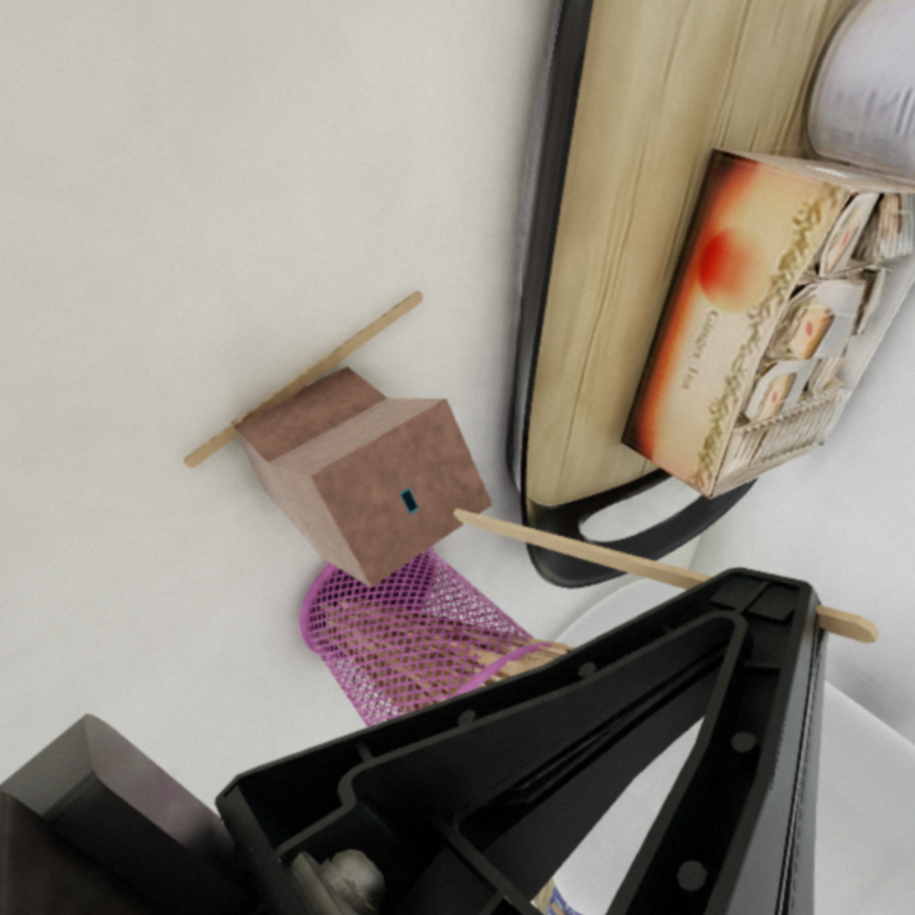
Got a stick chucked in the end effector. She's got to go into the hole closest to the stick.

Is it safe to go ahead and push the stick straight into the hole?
Not yet. Turn the stick 16.4° clockwise, as seen from its rear end. Then guide it straight in.
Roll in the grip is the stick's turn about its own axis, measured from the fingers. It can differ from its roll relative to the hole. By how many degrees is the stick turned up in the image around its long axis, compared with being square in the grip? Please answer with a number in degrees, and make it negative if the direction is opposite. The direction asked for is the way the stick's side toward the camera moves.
-8.3
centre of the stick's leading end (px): [457, 515]
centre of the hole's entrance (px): [409, 501]
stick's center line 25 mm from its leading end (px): [511, 530]
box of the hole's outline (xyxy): [401, 489, 417, 512]
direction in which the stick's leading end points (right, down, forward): [-0.57, -0.14, 0.81]
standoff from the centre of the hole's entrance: 29.9 mm
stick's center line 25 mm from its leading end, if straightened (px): [510, 531]
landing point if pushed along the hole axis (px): [408, 500]
